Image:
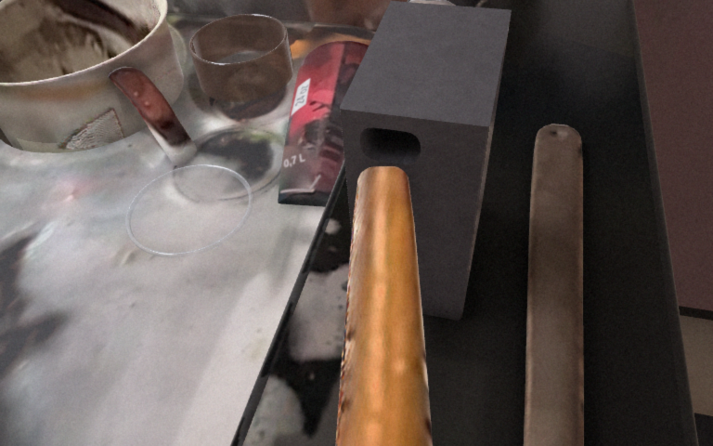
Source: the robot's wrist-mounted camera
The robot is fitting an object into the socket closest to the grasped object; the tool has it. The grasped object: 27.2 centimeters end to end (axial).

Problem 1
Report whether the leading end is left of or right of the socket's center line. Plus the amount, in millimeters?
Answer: Right, 0.9 mm
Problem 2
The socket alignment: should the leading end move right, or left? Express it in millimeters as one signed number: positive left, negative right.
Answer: 0.9
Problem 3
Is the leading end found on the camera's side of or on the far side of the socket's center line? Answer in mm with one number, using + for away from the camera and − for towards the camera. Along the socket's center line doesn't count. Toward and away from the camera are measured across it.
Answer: -3.3
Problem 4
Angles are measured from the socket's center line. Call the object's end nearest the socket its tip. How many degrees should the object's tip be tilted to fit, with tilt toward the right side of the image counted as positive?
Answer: 14°
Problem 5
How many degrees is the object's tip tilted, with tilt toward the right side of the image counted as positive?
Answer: -14°
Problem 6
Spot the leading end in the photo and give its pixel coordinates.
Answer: (383, 178)
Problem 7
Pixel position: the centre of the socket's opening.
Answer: (390, 146)
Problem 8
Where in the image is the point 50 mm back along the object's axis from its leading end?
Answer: (384, 401)
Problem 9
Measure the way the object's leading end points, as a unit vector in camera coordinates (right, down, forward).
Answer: [0.03, -0.77, 0.64]
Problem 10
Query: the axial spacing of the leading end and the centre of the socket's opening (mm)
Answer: 14.1 mm
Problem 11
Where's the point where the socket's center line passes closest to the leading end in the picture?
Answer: (375, 186)
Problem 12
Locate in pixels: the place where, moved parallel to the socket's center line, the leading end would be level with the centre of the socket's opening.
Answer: (397, 137)
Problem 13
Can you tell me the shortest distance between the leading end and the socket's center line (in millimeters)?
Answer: 3.5 mm
